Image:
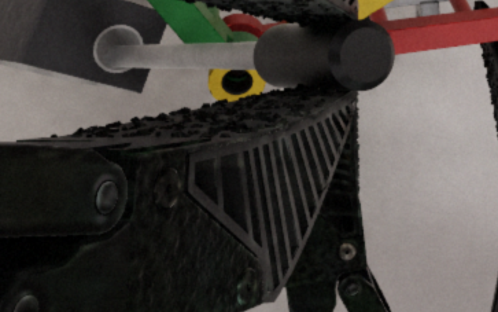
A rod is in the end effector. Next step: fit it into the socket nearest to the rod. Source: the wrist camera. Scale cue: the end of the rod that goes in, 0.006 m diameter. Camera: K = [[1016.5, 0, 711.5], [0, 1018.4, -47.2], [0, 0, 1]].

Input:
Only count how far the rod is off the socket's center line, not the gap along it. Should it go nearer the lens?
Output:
No
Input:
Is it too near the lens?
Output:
Yes
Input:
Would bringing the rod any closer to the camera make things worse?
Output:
Yes
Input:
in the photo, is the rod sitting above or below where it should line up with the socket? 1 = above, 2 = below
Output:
2
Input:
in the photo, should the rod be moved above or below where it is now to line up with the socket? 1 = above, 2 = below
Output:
1
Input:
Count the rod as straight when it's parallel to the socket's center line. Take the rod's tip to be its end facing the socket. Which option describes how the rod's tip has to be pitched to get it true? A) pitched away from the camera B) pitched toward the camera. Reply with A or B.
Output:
B
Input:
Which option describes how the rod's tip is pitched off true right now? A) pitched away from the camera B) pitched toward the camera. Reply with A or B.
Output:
A
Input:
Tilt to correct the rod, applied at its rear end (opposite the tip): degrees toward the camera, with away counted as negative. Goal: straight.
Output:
-9.7°
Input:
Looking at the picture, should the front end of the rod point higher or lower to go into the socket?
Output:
higher
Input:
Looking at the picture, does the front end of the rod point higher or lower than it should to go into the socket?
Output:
lower
